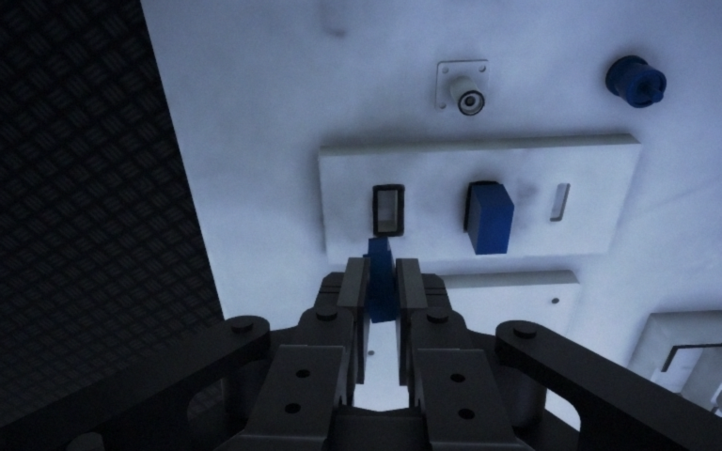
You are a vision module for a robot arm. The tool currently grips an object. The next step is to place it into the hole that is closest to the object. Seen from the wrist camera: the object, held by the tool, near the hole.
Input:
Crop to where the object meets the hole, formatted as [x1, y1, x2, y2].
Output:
[320, 150, 540, 370]
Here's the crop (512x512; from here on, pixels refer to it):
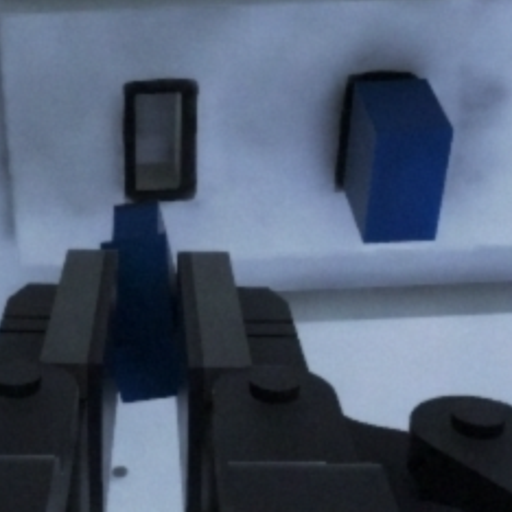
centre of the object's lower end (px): (148, 251)
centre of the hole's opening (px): (158, 144)
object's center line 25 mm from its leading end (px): (147, 368)
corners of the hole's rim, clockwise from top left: (134, 94), (182, 92), (180, 191), (135, 193)
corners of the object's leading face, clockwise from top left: (113, 205), (158, 198), (181, 294), (139, 300)
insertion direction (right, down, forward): [-0.03, -0.57, 0.82]
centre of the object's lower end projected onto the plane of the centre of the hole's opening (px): (138, 159)
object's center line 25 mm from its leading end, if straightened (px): (162, 371)
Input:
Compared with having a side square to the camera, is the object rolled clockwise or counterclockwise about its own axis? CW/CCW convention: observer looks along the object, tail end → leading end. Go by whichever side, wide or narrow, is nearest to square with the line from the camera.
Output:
counterclockwise
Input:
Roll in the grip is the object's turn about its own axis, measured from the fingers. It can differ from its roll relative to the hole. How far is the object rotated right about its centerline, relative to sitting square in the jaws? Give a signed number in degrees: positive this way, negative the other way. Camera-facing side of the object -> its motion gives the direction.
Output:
-11.7
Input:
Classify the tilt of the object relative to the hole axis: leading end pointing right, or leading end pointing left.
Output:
right
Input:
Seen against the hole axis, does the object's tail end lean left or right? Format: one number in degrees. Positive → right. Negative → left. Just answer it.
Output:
-4.2
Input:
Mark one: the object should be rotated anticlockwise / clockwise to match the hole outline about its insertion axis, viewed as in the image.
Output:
clockwise
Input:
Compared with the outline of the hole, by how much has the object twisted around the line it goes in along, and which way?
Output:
Anticlockwise, 11.3°.
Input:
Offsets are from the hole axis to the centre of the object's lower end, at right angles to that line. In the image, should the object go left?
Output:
No
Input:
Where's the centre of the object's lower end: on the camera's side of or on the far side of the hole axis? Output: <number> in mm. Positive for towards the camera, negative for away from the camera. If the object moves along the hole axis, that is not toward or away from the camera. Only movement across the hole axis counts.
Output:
-3
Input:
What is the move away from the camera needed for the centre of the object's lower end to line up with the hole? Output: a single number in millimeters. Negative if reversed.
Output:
-3
